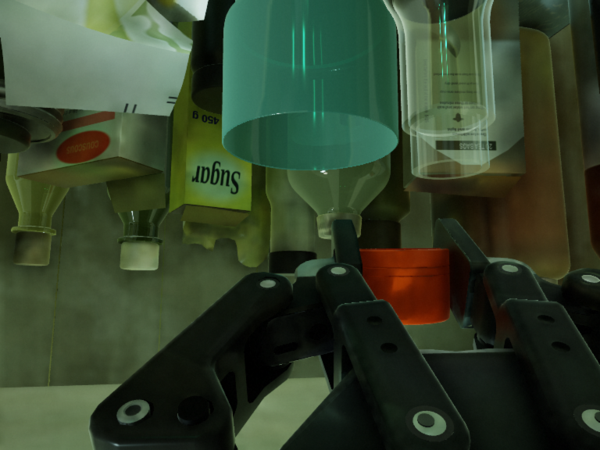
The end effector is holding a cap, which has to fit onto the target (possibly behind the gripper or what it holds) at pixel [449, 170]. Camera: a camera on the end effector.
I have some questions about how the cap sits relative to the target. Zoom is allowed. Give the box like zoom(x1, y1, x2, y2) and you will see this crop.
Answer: zoom(190, 100, 480, 390)
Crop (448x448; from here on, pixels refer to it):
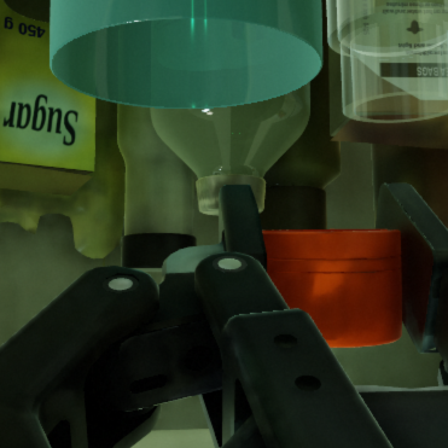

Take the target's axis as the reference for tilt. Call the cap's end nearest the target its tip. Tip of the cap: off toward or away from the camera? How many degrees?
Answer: Toward, 7°

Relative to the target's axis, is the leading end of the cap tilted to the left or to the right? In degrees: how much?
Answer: right, 1 degree

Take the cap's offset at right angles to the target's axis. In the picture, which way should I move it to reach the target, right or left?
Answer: right

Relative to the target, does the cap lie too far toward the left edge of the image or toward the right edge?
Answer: It lies too far toward the left edge.

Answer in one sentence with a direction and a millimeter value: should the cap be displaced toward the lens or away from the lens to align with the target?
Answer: It should be displaced 8.4 mm away from the lens.

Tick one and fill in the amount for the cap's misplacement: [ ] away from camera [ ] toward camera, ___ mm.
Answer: Toward camera, 8.4 mm

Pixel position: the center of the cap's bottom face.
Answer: [323, 230]

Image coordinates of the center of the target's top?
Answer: [401, 108]

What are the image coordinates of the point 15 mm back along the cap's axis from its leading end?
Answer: [325, 300]

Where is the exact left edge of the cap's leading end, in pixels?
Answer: [250, 231]

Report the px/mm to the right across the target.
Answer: 4.6

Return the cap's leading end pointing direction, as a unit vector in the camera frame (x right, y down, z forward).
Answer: [-0.01, -1.00, 0.04]

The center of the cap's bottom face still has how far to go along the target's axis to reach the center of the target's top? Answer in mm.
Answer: 28.2 mm

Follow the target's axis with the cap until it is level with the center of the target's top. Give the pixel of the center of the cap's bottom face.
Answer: [319, 103]

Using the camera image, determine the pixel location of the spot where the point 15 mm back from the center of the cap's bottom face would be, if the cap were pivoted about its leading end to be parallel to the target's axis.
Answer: [325, 300]

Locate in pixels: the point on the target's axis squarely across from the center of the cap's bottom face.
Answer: [407, 232]
